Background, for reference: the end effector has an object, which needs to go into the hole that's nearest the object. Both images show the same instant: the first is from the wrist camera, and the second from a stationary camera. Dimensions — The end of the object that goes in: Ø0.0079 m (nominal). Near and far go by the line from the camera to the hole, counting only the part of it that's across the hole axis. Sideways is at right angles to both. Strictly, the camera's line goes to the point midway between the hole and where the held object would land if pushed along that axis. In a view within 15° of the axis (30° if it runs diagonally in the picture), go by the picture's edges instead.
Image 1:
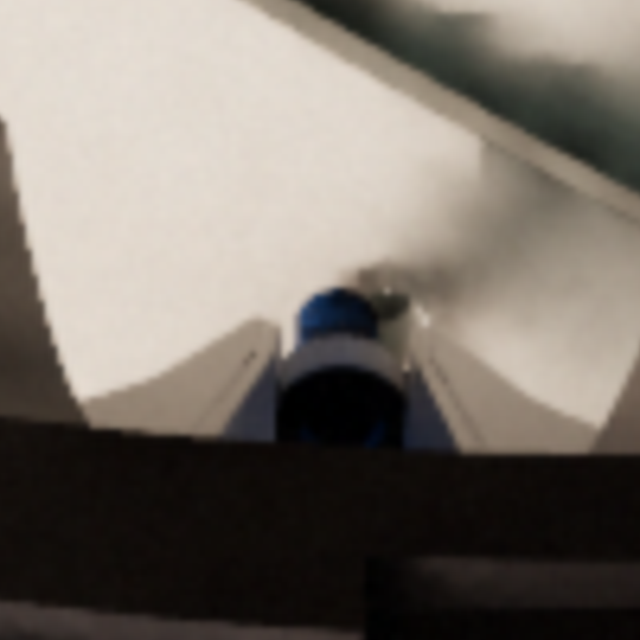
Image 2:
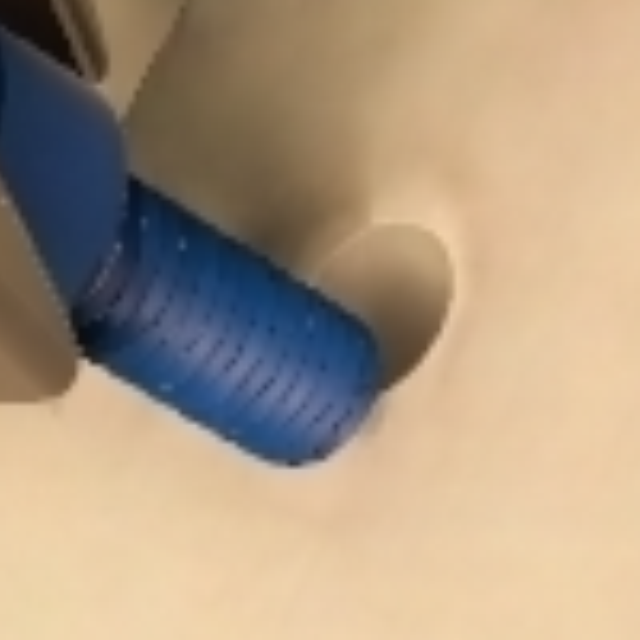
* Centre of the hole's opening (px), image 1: (382, 333)
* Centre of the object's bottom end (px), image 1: (337, 323)
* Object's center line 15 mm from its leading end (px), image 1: (339, 378)
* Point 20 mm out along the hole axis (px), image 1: (396, 416)
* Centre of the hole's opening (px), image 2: (370, 310)
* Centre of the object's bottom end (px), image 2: (312, 391)
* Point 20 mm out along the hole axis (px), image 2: (101, 115)
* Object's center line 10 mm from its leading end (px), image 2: (172, 306)
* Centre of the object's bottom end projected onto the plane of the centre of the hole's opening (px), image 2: (332, 405)
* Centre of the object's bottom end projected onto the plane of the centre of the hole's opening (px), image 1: (336, 317)

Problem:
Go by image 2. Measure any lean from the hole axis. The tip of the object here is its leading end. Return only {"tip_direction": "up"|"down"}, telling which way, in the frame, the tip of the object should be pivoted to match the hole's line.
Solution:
{"tip_direction": "down"}

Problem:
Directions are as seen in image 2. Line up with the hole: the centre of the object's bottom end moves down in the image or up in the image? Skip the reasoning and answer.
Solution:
Up

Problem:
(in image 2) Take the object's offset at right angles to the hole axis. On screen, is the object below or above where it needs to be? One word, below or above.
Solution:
below

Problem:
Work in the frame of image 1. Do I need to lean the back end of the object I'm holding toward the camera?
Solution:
No.
